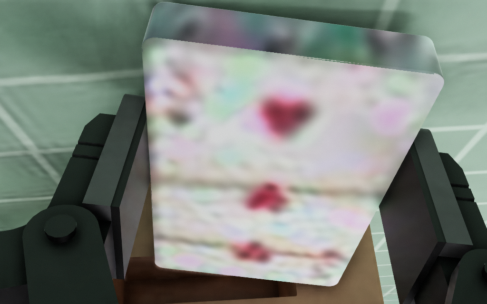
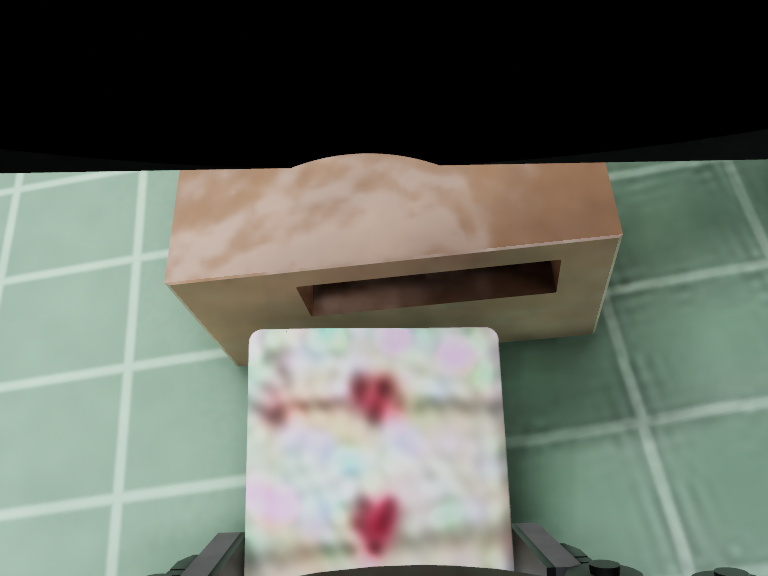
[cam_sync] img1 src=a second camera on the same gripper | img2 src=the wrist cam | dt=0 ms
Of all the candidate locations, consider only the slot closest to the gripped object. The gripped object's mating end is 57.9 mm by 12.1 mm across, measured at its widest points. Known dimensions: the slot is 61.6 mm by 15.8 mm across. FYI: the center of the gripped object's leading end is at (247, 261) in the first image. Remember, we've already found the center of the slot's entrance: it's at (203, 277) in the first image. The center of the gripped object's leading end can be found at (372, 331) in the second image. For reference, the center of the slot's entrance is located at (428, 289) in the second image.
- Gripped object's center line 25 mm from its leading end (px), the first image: (257, 218)
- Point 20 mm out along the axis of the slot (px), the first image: (204, 262)
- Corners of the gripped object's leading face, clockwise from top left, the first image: (163, 235), (332, 253), (334, 287), (157, 268)
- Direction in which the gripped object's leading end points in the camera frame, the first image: [-0.11, 0.65, 0.75]
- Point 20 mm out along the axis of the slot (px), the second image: (434, 366)
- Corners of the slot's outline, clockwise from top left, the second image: (295, 286), (561, 259), (556, 292), (311, 316)
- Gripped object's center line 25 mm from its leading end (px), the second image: (375, 437)
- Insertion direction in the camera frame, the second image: [-0.04, -0.87, 0.49]
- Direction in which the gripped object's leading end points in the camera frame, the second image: [-0.03, -0.97, 0.24]
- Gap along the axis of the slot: 8 mm
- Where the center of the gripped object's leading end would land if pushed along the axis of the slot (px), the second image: (372, 300)
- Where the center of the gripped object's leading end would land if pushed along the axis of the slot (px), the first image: (245, 267)
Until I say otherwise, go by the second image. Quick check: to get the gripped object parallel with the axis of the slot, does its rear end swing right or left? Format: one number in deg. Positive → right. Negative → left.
+1.2
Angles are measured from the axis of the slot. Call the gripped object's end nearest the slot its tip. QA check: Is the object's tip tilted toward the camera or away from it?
The tip is tilted 14.9° toward the camera.
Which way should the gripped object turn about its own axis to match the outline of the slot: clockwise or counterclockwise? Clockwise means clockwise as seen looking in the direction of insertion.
Counterclockwise
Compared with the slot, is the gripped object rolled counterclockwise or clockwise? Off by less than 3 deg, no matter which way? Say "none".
Clockwise
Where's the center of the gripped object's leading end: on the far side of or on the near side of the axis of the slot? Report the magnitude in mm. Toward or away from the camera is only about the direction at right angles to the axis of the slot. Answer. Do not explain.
Far side, 4 mm
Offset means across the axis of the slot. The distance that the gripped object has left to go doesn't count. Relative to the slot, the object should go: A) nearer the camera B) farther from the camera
A
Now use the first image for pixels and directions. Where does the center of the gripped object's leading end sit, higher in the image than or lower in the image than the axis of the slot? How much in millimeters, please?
Higher, 4 mm
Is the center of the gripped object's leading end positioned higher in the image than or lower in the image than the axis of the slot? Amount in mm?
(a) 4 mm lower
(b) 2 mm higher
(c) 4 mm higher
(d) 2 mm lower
c
